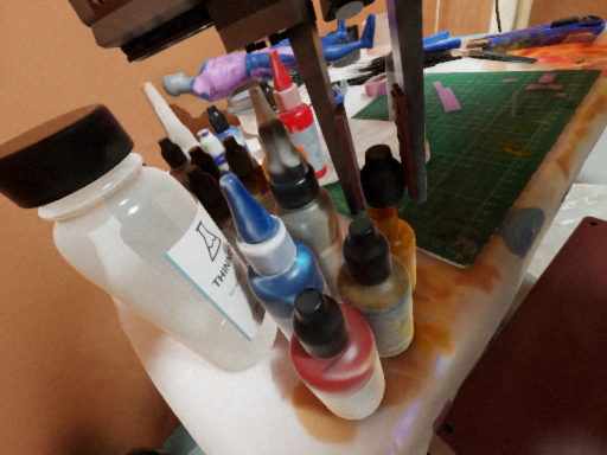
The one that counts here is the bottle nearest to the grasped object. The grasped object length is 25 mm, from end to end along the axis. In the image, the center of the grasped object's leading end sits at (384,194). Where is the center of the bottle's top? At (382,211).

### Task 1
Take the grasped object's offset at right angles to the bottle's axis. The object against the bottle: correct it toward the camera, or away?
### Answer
away

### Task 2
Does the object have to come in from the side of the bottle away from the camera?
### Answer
No

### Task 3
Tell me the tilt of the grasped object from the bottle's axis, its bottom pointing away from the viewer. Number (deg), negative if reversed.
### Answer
2

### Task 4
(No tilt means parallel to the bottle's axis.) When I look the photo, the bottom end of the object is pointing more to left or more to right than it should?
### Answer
right

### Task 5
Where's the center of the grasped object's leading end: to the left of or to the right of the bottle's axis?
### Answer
right

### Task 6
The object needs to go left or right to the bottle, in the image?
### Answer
Left

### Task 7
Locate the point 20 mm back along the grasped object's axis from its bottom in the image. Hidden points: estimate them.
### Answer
(378,160)

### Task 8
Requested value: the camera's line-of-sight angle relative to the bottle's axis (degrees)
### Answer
47 degrees

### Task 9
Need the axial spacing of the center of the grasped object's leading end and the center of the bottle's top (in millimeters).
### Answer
11.4 mm

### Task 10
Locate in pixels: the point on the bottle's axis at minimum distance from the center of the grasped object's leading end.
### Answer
(379,193)

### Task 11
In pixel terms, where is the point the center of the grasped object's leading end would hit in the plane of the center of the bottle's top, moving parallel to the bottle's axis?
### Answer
(386,212)
